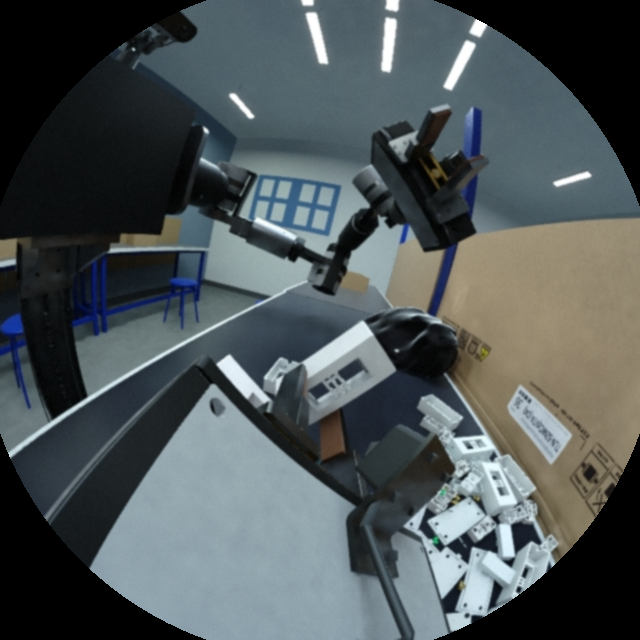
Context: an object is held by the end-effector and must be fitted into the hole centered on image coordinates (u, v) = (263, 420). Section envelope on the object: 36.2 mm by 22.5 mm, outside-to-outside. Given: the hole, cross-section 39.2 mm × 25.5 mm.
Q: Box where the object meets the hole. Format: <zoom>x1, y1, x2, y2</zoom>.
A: <zoom>200, 280, 400, 480</zoom>
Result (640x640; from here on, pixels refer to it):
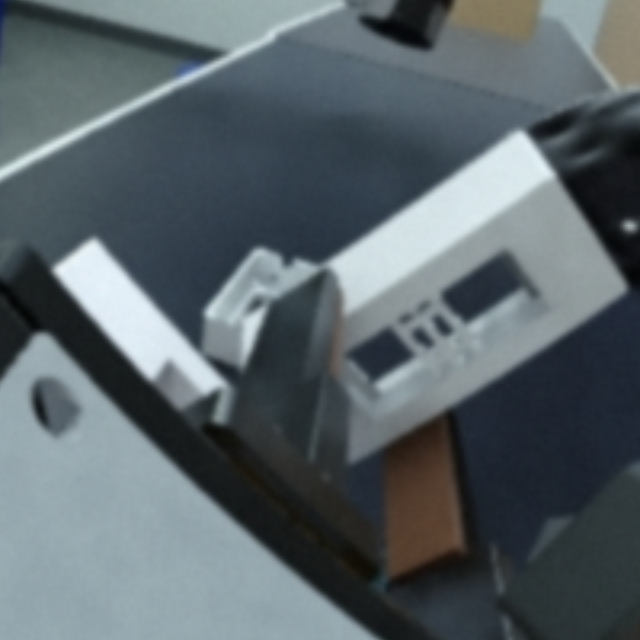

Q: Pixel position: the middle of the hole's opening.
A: (203, 448)

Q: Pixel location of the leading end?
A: (288, 399)

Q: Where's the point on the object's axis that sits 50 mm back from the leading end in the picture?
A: (471, 283)

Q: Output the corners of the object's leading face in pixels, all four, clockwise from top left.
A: (240, 321), (334, 413), (339, 475), (233, 380)

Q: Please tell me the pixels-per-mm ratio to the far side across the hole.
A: 3.1

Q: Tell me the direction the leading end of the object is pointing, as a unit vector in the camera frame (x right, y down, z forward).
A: [-0.81, 0.58, 0.12]

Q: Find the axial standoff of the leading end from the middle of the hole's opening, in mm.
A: 17.8 mm

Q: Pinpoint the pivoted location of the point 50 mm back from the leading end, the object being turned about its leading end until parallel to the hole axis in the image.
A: (457, 293)

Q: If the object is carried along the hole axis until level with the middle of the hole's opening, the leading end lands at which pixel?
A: (241, 427)

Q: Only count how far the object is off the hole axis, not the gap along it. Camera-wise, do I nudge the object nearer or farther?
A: nearer

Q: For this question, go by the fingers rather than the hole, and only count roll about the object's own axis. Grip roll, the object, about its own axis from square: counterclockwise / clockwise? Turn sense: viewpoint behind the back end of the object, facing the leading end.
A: counterclockwise

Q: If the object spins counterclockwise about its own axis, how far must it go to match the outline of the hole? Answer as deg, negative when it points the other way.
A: -13

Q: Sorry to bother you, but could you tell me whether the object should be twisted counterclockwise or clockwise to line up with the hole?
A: Clockwise

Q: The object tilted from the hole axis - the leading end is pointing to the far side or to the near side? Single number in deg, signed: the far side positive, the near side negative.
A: -15

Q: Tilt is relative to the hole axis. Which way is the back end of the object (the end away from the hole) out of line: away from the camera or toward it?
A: Away from the camera

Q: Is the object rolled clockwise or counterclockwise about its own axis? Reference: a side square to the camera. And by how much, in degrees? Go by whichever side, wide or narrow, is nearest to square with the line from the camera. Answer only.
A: counterclockwise, 32°

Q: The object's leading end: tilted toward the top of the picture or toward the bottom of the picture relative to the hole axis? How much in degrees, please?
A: 0°
